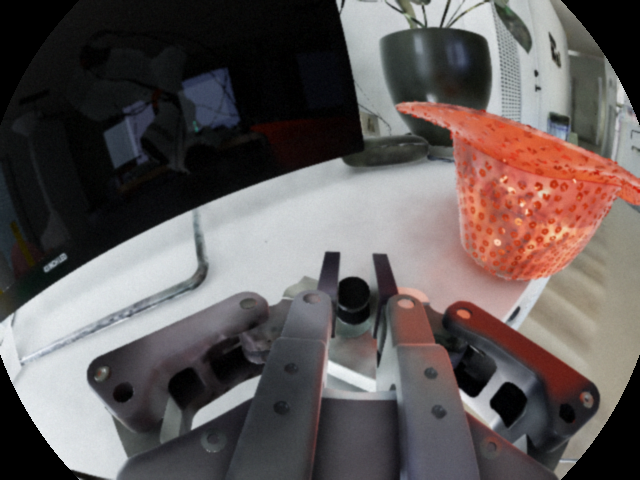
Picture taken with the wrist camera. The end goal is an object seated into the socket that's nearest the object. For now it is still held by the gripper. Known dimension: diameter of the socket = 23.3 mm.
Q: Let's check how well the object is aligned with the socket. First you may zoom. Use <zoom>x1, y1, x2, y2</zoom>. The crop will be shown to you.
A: <zoom>300, 250, 410, 360</zoom>
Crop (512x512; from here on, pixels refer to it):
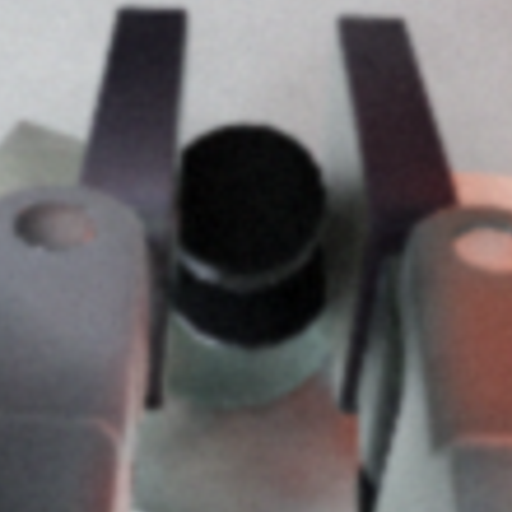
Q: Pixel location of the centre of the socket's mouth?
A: [233, 320]
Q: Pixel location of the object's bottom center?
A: [249, 270]
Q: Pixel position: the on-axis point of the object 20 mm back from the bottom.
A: [243, 202]
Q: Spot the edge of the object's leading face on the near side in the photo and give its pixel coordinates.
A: [260, 353]
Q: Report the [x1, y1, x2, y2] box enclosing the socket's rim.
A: [132, 241, 337, 407]
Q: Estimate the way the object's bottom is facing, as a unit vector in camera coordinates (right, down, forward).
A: [0.15, 0.59, 0.79]
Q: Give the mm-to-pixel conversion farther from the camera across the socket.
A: 7.0
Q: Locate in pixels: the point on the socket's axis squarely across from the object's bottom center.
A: [230, 300]
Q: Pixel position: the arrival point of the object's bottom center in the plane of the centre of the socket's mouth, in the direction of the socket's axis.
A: [251, 290]
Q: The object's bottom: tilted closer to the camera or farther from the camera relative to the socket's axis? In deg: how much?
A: farther, 19°
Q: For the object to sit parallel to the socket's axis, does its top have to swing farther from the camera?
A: yes
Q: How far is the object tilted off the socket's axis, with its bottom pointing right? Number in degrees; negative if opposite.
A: 0
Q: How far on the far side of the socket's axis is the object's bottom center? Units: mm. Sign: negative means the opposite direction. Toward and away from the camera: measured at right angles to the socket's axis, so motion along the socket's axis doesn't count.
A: 4
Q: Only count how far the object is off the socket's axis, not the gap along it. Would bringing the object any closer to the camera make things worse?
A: No
